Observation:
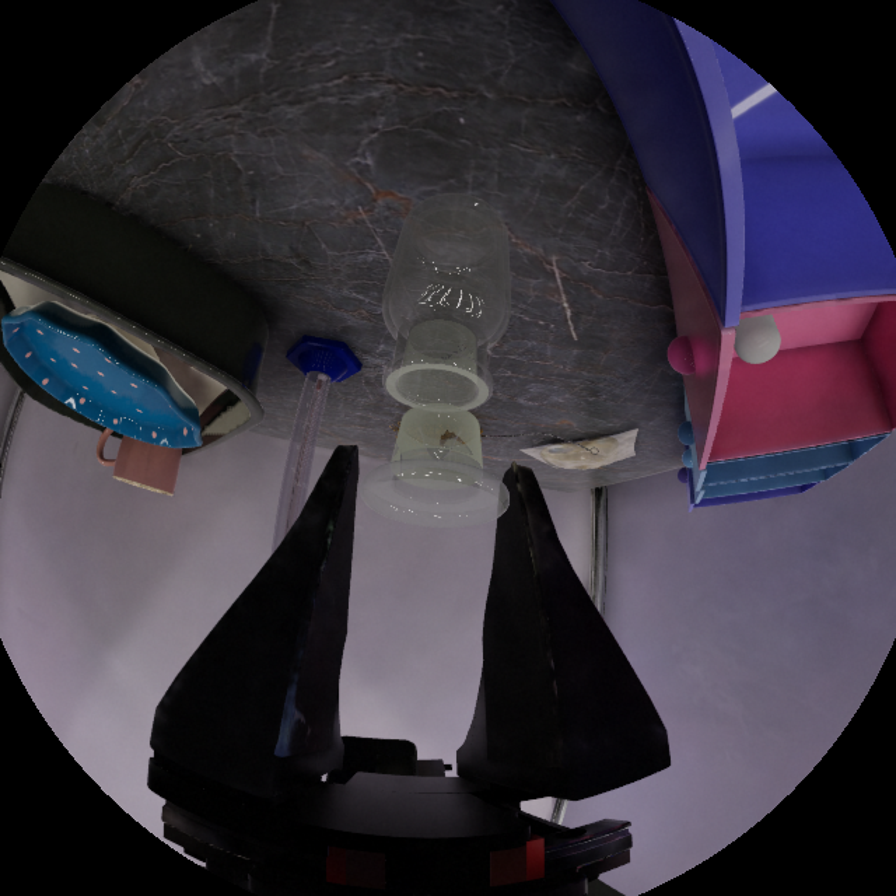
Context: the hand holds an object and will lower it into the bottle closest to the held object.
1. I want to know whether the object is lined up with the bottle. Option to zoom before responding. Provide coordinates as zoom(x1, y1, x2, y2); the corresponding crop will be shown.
zoom(290, 310, 540, 560)
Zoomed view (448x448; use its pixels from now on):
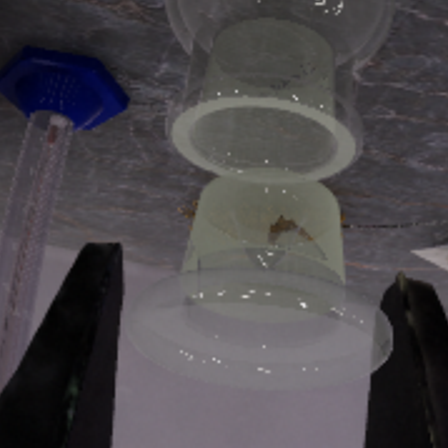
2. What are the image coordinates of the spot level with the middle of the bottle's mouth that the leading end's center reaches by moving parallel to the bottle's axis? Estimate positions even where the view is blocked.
[276, 139]
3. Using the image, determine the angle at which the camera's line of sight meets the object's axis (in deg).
57
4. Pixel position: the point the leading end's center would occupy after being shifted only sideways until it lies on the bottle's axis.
[255, 215]
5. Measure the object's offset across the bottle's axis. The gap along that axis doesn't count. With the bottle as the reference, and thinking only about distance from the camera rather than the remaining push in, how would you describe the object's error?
Closer to the camera than the target
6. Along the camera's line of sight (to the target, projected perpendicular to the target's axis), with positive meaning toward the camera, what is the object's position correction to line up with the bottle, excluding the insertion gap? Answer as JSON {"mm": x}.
{"mm": -3}
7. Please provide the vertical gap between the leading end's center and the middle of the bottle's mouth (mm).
13
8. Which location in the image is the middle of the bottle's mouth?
[262, 145]
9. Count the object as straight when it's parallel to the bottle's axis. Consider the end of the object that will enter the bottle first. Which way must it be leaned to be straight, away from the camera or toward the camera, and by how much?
Toward the camera, 12°
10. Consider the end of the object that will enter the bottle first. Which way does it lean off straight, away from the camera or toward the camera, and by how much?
Away from the camera, 12°
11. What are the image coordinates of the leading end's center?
[269, 210]
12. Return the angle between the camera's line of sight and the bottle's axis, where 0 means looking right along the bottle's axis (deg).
63
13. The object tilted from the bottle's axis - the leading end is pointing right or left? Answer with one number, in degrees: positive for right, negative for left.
0
